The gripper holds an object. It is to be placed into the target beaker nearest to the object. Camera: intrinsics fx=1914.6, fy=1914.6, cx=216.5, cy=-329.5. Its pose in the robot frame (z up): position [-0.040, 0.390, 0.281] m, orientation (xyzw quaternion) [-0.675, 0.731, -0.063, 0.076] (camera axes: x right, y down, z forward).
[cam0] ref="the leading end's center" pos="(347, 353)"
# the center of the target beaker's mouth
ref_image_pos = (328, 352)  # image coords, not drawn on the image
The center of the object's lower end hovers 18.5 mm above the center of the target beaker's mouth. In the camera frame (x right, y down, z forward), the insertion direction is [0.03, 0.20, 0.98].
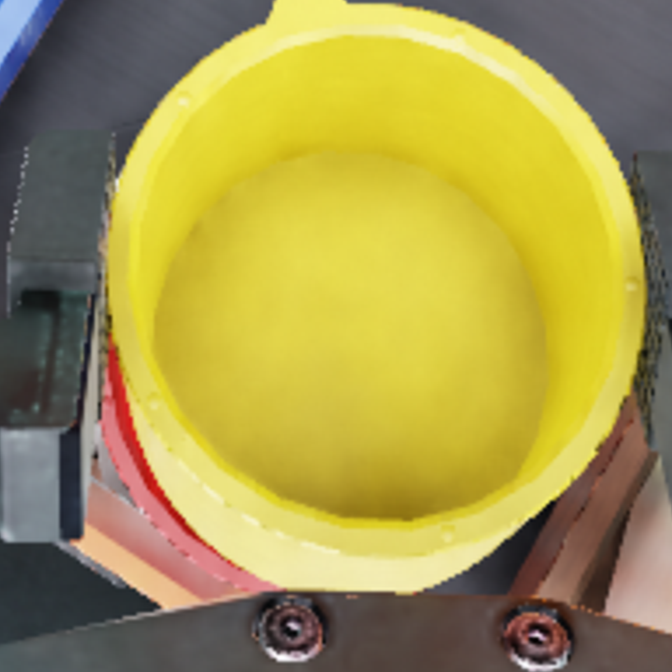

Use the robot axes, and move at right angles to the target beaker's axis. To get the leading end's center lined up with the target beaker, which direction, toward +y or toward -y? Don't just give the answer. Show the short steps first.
Move to the right ≈ -1.6 mm, along [-0.08, -1.00, 0.00]
Move toward the bottom of the picture ≈ 2.6 mm, along [-1.00, 0.08, 0.00]
y: -1.6 × -1.0 + 2.6 × 0.08 = 1.8 mm
Final answer: +y

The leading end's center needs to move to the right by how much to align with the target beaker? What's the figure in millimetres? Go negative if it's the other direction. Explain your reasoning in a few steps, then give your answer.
Leading end at (347, 353), target beaker at (328, 352)
Gap along the axis ≈ 18.5 mm
Pushed straight in, it lands at (341, 329)
Its miss has a component of 13.5 px to the right
Scale that way ≈ 8.54 px/mm
Offset = 13.5 / 8.54 = 1.6 mm
Final answer: -1.6

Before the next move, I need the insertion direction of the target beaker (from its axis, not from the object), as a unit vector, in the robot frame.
[0.00, 0.00, -1.00]

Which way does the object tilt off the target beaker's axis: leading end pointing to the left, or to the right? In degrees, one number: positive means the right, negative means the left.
-1

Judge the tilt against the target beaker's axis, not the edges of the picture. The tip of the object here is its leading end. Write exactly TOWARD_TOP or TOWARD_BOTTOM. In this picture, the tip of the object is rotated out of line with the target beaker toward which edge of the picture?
TOWARD_BOTTOM

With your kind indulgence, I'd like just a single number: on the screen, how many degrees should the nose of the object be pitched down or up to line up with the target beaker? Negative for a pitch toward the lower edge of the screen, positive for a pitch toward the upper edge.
+19°

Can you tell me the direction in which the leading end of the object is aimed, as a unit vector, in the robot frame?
[-0.32, 0.05, -0.95]

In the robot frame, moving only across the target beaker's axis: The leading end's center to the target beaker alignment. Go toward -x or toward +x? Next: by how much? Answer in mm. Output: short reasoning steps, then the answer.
Move to the right ≈ -1.6 mm, along [-0.08, -1.00, 0.00]
Move toward the bottom of the picture ≈ 2.6 mm, along [-1.00, 0.08, 0.00]
x: -1.6 × -0.08 + 2.6 × -1.0 = -2.5 mm
Final answer: 2.5 mm -x

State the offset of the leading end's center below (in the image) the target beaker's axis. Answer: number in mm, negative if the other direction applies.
-2.6

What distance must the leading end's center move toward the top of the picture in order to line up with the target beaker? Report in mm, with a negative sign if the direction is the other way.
-2.6

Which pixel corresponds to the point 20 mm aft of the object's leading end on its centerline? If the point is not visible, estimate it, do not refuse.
(359, 315)

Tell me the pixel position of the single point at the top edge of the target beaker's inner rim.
(325, 128)

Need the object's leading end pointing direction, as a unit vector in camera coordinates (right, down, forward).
[0.00, 0.50, 0.87]
